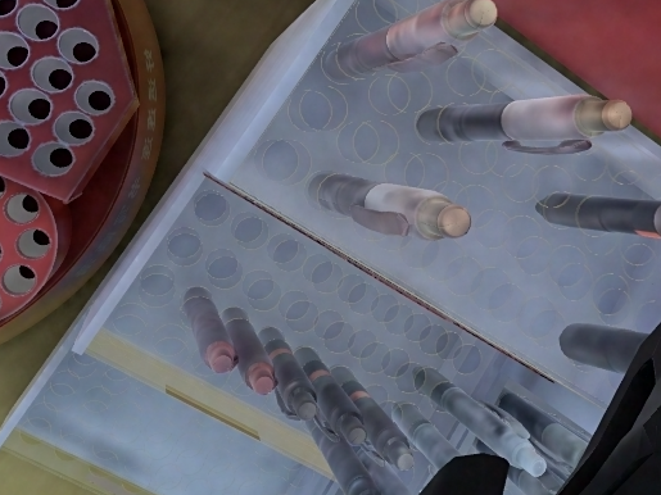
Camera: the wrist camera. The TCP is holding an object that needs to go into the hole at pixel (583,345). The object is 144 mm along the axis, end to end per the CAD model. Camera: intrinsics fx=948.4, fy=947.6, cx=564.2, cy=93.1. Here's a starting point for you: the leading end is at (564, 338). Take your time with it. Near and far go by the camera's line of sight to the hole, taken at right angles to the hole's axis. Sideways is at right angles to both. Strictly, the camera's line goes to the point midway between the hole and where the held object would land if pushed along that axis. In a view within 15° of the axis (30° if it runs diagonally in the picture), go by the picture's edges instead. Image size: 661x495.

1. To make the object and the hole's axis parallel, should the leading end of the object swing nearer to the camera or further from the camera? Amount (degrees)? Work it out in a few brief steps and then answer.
Leading end at (564, 338)
50 mm back along its center line: (616, 350)
If it were straight, that would be at (639, 381)
The difference has a component of 32.7 px nearer to the camera
At about 3.59 px/mm, that's 32.7 / 3.59 = 9.1 mm
Its tail end leans asin(9.1 / 50) = 10° that way, so its leading end points further from the camera
So: 10 degrees nearer
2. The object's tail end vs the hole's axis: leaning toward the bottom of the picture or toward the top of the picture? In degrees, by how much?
4 degrees up
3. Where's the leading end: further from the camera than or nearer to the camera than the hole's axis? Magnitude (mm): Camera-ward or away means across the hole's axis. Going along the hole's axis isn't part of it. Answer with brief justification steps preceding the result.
Leading end at (564, 338), hole at (583, 345)
Gap along the axis ≈ 2.2 mm
Pushed straight in, it lands at (561, 337)
Its miss has a component of 23.1 px nearer to the camera
Scale that way ≈ 3.02 px/mm
Offset = 23.1 / 3.02 = 7.6 mm
So: 7.6 mm nearer
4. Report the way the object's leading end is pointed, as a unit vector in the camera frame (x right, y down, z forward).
[-0.26, 0.19, 0.95]
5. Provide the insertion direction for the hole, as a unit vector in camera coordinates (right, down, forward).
[-0.37, 0.03, 0.93]
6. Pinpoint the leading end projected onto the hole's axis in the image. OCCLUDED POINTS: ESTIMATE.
(586, 347)
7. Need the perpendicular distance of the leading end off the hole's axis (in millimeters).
7.7
